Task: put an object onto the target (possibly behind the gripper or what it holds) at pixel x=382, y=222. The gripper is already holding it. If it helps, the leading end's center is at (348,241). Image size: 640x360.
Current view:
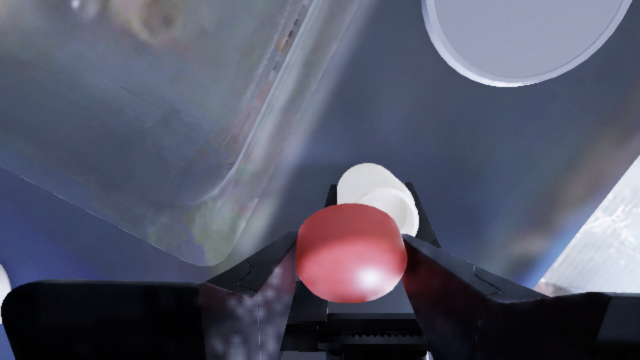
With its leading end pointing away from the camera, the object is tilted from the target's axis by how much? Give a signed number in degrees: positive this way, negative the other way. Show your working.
If it were straight, the object would be seen about 24° from end-on
It's seen about 50° from end-on
Its rear end leans 50 - 24 = 26° further from the camera, so its leading end points nearer to the camera
Answer: -26
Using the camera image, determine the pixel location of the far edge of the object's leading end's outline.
(361,270)
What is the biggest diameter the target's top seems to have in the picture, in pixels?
74 px
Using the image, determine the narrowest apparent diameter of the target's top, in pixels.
68 px
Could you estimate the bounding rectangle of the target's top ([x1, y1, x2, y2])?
[346, 188, 418, 255]
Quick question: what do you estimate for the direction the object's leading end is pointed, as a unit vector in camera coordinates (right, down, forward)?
[0.01, -0.59, 0.80]
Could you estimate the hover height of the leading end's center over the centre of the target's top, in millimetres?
17.4 mm
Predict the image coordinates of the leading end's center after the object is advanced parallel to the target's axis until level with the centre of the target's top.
(346,225)
